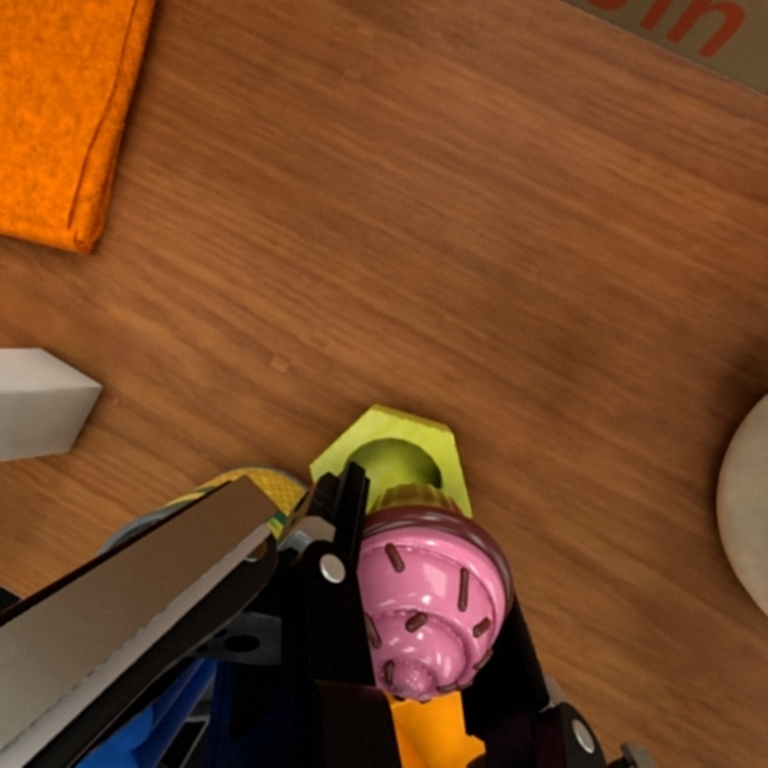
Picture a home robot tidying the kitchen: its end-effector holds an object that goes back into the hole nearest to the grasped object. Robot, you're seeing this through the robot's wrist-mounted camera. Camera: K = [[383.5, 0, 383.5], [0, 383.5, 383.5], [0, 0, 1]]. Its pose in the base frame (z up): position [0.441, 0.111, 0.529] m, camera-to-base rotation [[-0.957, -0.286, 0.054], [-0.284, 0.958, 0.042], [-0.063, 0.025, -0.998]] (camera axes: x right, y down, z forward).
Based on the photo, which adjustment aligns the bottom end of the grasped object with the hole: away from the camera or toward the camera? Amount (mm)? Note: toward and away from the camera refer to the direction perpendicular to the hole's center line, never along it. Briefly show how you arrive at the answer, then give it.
Leading end at [414, 523], hole at [389, 491]
Gap along the axis ≈ 12.6 mm
Pushed straight in, it lands at [413, 509]
Its miss has a component of 16.4 px away from the camera
Scale that way ≈ 2.69 px/mm
Offset = 16.4 / 2.69 = 6.1 mm
Answer: toward, 6.1 mm
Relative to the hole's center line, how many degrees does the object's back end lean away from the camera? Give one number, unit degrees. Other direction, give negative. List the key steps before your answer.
Leading end at [414, 523]
50 mm back along its center line: [417, 682]
If it were straight, that would be at [417, 617]
The difference has a component of 72.9 px away from the camera
At about 4.69 px/mm, that's 72.9 / 4.69 = 15.5 mm
Its back end leans asin(15.5 / 50) = 18° that way, so its leading end points toward the camera
Answer: 18
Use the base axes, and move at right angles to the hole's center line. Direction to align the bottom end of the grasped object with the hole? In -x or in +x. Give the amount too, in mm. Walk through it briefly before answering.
Move right ≈ -9.1 mm, along [-0.97, -0.23, 0.00]
Move away from the camera ≈ -6.1 mm, along [-0.23, 0.97, 0.00]
x: -9.1 × -0.97 + -6.1 × -0.23 = 10.2 mm
Answer: +x, 10.2 mm
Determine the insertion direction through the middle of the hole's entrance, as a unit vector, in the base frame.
[0.00, 0.00, -1.00]
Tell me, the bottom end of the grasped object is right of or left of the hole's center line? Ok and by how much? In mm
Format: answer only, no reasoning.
right, 9.1 mm
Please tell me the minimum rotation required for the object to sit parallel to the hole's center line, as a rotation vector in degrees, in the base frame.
[17, 5, 0]
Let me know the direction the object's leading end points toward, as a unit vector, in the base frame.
[0.09, -0.30, -0.95]
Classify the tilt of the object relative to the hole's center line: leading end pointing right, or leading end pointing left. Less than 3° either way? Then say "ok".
ok
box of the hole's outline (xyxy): [336, 438, 444, 545]
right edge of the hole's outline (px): [445, 495]
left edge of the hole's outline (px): [335, 488]
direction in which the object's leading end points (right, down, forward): [0.06, -0.33, 0.94]
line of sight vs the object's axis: 39°
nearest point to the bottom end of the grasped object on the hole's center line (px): [388, 503]
